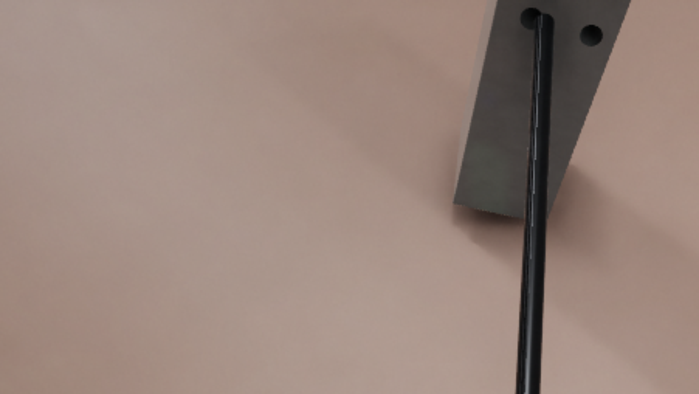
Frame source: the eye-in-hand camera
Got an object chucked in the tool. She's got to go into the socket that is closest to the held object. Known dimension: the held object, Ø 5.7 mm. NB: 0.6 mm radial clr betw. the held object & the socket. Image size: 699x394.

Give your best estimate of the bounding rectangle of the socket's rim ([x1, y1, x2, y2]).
[520, 7, 543, 30]

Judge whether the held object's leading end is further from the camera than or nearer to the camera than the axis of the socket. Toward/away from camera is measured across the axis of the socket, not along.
Nearer

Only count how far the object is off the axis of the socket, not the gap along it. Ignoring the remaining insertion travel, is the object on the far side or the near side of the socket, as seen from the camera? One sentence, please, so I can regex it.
It is on the near side.

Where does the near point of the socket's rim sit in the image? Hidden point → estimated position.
[532, 7]

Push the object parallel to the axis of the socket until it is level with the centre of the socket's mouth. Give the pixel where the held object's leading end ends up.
[544, 8]

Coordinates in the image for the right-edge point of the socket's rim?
[543, 19]

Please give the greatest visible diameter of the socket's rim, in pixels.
24 px

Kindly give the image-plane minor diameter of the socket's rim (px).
22 px

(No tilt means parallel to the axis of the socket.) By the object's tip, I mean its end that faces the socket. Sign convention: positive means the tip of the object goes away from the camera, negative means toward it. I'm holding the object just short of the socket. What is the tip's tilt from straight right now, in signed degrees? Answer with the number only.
-4

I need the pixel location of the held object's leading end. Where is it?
[544, 22]

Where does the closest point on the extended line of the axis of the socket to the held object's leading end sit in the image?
[531, 32]

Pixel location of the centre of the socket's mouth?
[531, 19]
